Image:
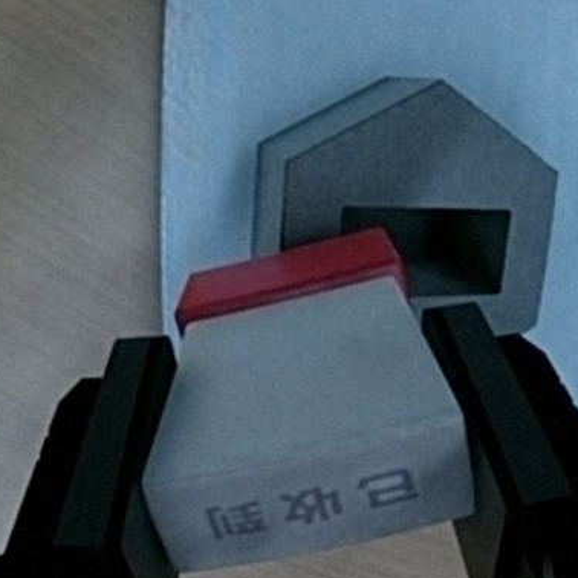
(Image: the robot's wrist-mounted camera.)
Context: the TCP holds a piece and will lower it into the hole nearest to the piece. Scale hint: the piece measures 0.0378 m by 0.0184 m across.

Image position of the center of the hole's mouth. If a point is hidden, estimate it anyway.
(426, 253)
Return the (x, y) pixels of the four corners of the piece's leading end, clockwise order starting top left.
(187, 272), (381, 225), (401, 313), (213, 357)
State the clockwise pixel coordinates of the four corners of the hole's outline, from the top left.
(342, 205), (511, 209), (500, 294), (334, 298)
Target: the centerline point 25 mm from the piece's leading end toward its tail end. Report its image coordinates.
(299, 349)
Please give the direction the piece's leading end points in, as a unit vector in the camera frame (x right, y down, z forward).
[0.01, -0.17, 0.99]
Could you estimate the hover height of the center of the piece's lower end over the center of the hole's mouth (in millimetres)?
5
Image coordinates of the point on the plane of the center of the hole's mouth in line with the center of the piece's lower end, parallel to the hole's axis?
(290, 286)
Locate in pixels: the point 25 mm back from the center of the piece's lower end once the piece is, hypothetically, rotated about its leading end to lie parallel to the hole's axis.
(330, 344)
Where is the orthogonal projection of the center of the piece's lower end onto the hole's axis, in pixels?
(436, 259)
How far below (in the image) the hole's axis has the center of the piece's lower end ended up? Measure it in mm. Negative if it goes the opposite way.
5
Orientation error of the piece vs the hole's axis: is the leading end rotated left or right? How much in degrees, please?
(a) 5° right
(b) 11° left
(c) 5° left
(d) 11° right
d
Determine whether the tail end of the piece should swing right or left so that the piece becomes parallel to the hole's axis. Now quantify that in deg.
11° right
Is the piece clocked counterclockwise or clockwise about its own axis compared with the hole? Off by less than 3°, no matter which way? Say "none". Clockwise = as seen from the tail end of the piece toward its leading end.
Counterclockwise
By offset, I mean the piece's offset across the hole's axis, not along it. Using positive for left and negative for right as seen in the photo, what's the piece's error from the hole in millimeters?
+29 mm
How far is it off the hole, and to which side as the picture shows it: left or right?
29 mm to the left
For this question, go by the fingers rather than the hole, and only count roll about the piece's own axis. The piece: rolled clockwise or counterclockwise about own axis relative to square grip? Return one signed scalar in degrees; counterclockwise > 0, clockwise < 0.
8
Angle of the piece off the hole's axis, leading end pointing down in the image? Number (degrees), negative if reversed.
-1
